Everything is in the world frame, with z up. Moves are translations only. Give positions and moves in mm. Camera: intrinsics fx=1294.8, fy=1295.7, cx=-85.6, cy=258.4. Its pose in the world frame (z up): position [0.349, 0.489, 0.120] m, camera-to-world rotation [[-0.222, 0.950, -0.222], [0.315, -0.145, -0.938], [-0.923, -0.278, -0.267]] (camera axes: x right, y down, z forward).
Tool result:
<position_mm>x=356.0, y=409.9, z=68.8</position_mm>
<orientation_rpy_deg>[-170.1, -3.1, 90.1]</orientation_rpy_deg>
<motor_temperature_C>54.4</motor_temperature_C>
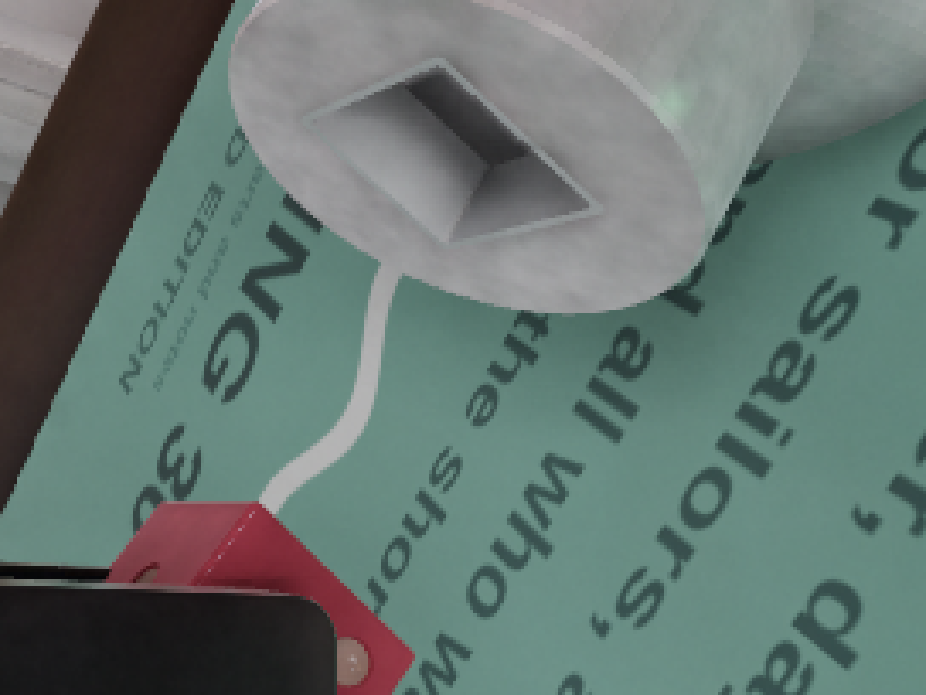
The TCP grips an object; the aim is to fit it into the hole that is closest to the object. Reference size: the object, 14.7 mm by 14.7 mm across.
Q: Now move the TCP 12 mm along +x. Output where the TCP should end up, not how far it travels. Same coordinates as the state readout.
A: x=368.0, y=409.9, z=68.8

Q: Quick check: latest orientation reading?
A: [-170.1, -3.1, 90.1]

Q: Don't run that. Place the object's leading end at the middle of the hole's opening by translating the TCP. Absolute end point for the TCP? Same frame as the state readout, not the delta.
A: x=322.7, y=409.0, z=59.8
